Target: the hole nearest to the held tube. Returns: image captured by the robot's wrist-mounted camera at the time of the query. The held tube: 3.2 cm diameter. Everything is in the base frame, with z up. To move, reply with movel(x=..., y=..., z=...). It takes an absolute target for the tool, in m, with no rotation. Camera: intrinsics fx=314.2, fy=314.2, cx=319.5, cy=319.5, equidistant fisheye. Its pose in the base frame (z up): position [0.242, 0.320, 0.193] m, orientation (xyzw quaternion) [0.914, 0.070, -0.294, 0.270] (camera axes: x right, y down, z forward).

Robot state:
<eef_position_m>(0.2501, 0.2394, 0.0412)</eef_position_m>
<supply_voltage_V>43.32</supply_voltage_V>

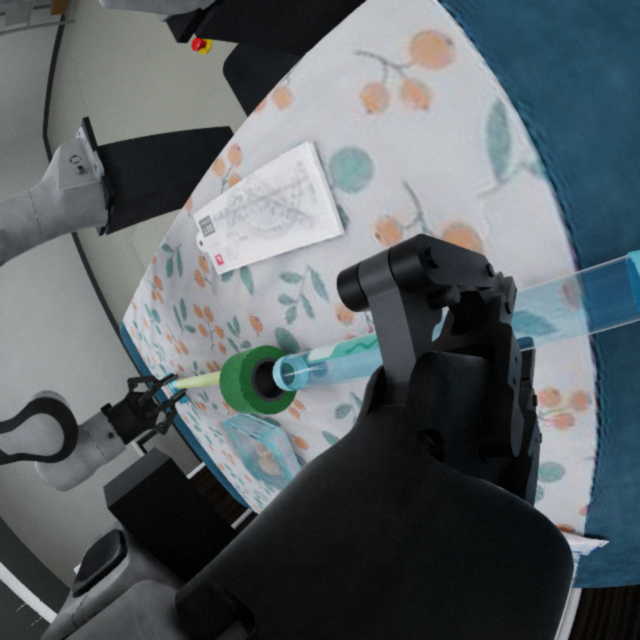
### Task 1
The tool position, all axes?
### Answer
(0.2501, 0.2394, 0.0412)
